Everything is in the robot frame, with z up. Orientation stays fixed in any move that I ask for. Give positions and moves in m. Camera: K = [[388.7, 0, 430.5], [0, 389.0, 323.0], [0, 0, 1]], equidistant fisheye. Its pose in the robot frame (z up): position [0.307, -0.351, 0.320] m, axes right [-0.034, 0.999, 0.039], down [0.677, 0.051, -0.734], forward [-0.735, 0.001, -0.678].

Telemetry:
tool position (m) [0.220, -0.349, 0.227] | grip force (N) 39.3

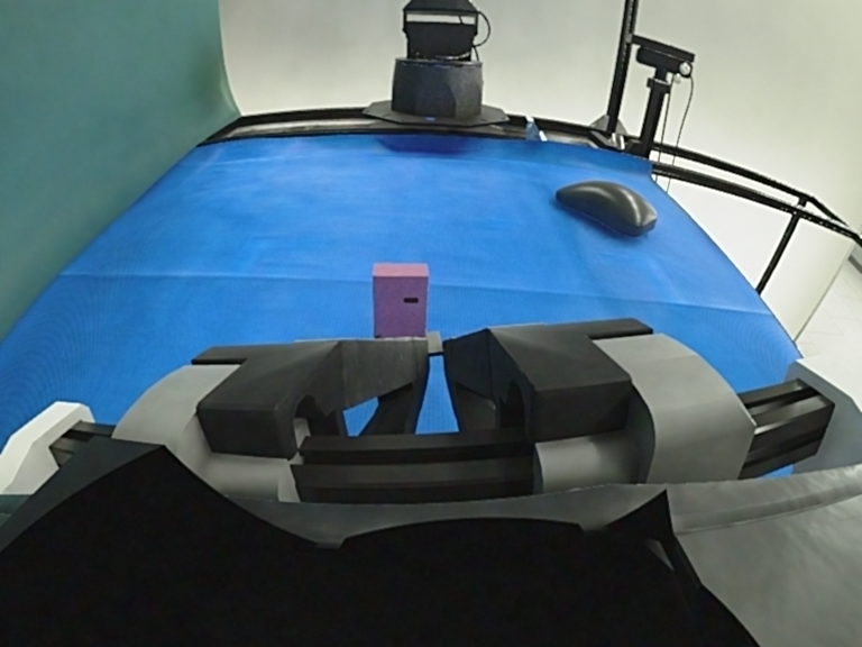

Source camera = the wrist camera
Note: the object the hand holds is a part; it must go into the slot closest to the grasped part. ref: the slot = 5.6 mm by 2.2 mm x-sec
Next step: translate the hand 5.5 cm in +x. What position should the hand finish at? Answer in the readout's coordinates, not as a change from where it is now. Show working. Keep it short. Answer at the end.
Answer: Now at [0.220, -0.349, 0.227]
Move by [0.055, 0.000, 0.000]
x: 0.220 + 0.055 = 0.275
y: -0.349 + 0.000 = -0.349
z: 0.227 + 0.000 = 0.227
Answer: [0.275, -0.349, 0.227]
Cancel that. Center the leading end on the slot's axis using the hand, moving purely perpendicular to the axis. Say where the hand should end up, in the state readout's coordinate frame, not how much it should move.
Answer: [0.220, -0.355, 0.228]
